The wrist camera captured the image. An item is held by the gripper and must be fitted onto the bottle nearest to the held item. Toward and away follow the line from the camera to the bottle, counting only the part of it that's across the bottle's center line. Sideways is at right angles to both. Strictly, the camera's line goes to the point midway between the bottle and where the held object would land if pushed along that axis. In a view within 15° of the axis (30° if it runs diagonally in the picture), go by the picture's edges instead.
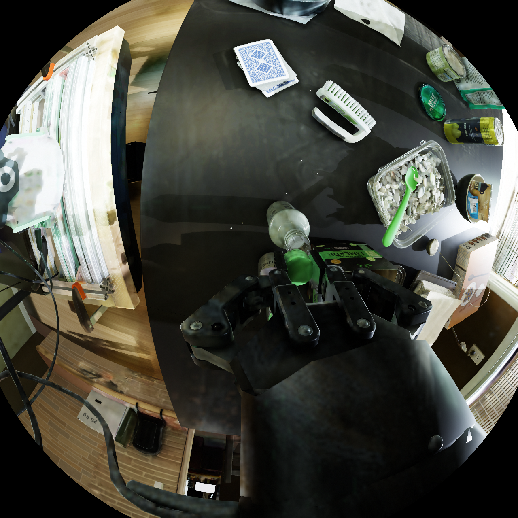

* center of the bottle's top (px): (300, 250)
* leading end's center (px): (295, 262)
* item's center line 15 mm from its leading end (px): (298, 270)
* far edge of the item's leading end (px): (300, 274)
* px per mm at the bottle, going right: 1.1
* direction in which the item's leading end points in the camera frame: [-0.01, -0.41, 0.91]
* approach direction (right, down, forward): [-0.01, -0.41, 0.91]
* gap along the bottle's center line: 11 mm
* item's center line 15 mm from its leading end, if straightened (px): (298, 270)
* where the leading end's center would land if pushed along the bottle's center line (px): (293, 257)
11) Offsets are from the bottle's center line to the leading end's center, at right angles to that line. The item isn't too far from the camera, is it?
Yes, it is.
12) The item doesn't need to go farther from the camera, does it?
No, it doesn't.
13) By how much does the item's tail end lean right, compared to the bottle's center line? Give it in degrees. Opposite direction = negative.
0
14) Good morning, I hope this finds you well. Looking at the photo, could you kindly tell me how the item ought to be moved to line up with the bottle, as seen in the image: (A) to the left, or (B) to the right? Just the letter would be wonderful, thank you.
B
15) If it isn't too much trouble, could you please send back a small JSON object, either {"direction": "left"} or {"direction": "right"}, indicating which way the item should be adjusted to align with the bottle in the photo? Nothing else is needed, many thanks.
{"direction": "right"}
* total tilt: 0°
